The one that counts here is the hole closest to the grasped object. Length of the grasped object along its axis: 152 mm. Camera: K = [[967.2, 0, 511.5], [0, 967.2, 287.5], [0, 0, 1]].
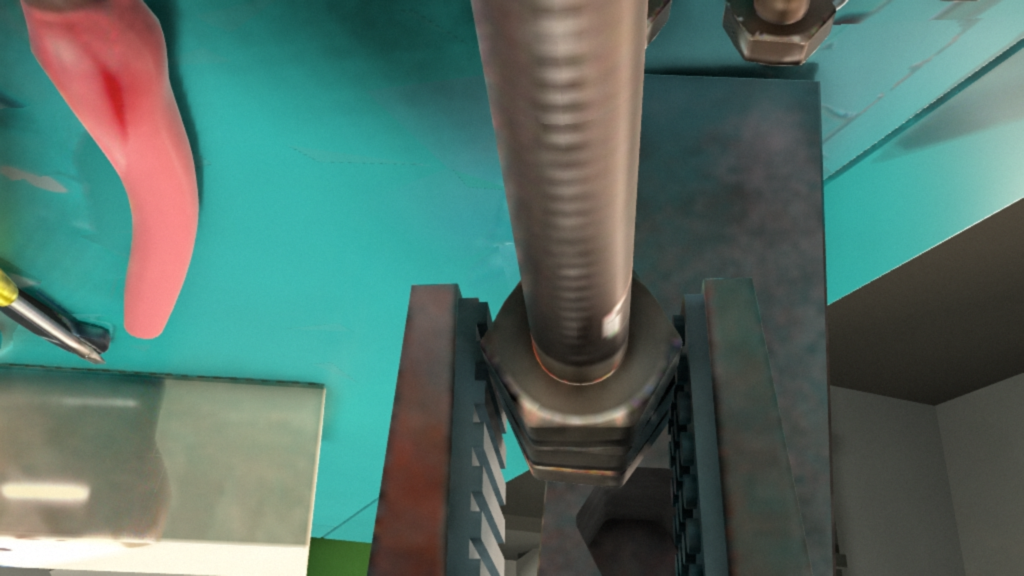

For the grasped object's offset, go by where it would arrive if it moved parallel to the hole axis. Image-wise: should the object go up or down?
Down

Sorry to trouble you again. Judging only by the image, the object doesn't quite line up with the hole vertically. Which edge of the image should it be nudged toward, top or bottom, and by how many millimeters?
Bottom, 2.0 mm

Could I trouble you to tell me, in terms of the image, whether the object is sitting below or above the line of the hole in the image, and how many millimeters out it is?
Above, 2.0 mm

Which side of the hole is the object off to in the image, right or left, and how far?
Left, 8.2 mm
